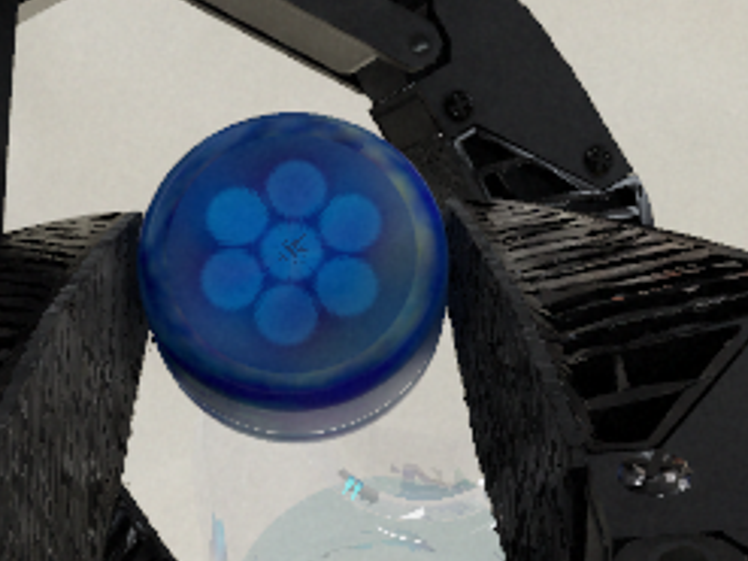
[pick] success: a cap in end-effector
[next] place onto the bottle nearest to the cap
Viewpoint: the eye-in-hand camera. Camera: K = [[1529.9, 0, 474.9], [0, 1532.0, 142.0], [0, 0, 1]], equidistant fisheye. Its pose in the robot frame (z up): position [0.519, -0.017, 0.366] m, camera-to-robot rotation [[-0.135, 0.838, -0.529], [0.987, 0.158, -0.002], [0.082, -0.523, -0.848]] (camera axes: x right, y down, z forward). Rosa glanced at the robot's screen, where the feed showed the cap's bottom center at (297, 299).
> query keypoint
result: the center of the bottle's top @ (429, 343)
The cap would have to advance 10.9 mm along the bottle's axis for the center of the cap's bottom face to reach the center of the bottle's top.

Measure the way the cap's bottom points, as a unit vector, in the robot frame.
[-0.16, -0.02, -0.99]
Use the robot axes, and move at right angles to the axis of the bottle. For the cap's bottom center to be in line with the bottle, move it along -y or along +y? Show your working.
Move right ≈ 14.5 mm, along [-0.13, 0.99, 0.00]
Move to the far side ≈ 0.5 mm, along [-0.99, -0.13, 0.00]
y: 14.5 × 0.99 + 0.5 × -0.13 = 14.3 mm
Answer: +y
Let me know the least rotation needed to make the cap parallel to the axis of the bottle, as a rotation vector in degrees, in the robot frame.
[1, -9, 0]
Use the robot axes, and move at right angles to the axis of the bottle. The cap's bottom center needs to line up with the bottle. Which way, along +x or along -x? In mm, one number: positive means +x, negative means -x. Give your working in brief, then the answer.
Move right ≈ 14.5 mm, along [-0.13, 0.99, 0.00]
Move to the far side ≈ 0.5 mm, along [-0.99, -0.13, 0.00]
x: 14.5 × -0.13 + 0.5 × -0.99 = -2.4 mm
Answer: -2.4
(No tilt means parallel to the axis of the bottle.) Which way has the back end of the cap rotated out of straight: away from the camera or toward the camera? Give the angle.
Toward the camera, 9°
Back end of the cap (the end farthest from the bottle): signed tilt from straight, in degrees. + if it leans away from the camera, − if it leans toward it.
-9°
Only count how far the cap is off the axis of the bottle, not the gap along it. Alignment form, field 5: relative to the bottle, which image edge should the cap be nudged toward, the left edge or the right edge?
Right edge
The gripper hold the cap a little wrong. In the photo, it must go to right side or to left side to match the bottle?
Right side
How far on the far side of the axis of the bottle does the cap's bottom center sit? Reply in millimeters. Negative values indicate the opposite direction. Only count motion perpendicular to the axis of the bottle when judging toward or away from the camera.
-0.5
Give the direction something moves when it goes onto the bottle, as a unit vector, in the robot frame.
[0.00, 0.00, -1.00]
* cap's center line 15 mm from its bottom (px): (292, 256)
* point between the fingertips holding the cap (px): (296, 246)
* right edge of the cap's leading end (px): (445, 306)
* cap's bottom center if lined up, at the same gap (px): (435, 301)
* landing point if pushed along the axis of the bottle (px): (299, 342)
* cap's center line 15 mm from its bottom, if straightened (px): (294, 232)
